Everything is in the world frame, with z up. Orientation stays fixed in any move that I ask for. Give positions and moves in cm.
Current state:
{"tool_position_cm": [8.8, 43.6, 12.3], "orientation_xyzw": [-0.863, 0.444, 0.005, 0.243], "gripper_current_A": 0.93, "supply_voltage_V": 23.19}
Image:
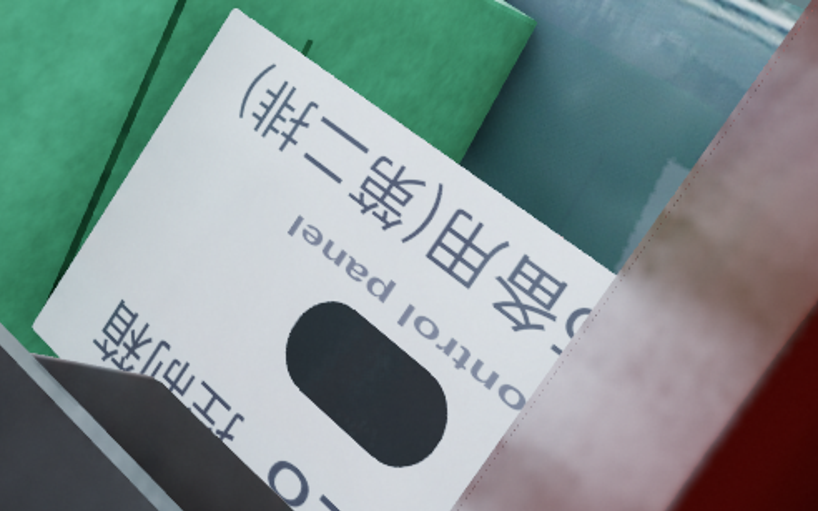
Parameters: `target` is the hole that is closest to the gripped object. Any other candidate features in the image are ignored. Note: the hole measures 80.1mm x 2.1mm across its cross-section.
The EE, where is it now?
[8.8, 43.6, 12.3]
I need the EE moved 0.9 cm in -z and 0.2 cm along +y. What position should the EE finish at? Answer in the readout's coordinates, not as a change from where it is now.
[8.8, 43.8, 11.4]
